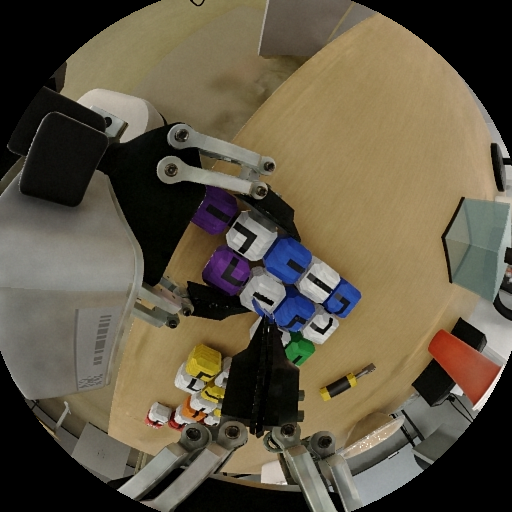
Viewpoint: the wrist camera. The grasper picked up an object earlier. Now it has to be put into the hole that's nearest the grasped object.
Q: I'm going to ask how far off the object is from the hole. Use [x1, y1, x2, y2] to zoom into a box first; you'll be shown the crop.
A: [200, 270, 300, 370]
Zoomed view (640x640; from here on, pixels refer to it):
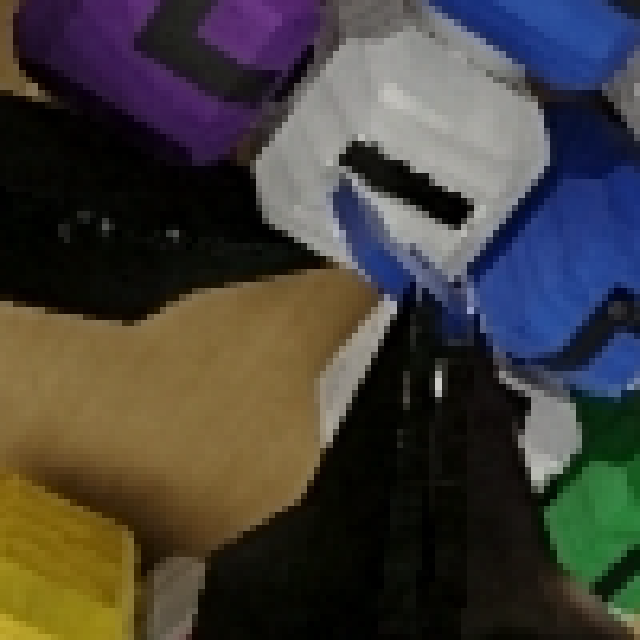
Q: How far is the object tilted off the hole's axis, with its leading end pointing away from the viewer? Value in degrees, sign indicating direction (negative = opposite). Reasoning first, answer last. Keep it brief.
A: Leading end at [382, 228]
10 mm back along its center line: [398, 260]
If it were straight, that would be at [392, 275]
The difference has a component of 12.2 px toward the viewer
At about 8.19 px/mm, that's 12.2 / 8.19 = 1.5 mm
Its rear end leans asin(1.5 / 10) = 9° that way, so its leading end points away from the viewer
Final answer: 9
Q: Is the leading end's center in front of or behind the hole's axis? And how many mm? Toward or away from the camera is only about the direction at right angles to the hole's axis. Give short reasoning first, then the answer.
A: Leading end at [382, 228], hole at [407, 187]
Gap along the axis ≈ 3.0 mm
Pushed straight in, it lands at [379, 215]
Its miss has a component of 20.3 px away from the viewer
Scale that way ≈ 7.77 px/mm
Offset = 20.3 / 7.77 = 2.6 mm
Final answer: Behind, 2.6 mm
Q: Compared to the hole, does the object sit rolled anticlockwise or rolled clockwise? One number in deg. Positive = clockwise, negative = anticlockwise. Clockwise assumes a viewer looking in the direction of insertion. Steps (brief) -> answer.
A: Across its leading end, its midline runs from [375, 234] to [389, 221]
Matched to the hole, that would run from [376, 235] to [387, 220]
So it's rolled about 13° clockwise
Final answer: 13
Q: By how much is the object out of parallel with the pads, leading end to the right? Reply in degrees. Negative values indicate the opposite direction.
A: -15
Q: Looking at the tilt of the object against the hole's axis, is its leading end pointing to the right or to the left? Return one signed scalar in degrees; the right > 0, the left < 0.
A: -6
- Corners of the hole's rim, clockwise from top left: [356, 137], [477, 208], [457, 234], [336, 164]
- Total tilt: 10°
